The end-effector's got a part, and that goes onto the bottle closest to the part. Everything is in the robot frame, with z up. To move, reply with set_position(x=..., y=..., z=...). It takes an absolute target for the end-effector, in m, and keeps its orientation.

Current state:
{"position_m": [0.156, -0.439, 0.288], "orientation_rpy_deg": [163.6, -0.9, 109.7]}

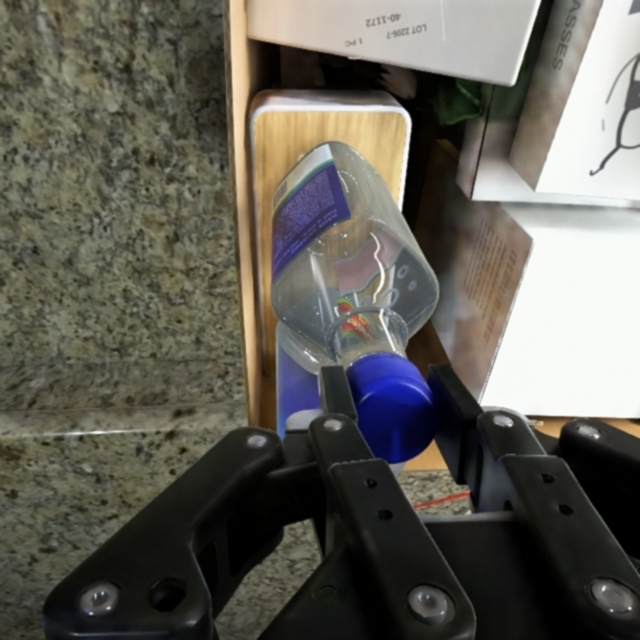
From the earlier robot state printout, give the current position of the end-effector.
[0.156, -0.439, 0.288]
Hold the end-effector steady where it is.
set_position(x=0.156, y=-0.439, z=0.288)
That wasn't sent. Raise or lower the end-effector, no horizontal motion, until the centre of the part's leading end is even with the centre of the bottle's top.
set_position(x=0.156, y=-0.439, z=0.281)
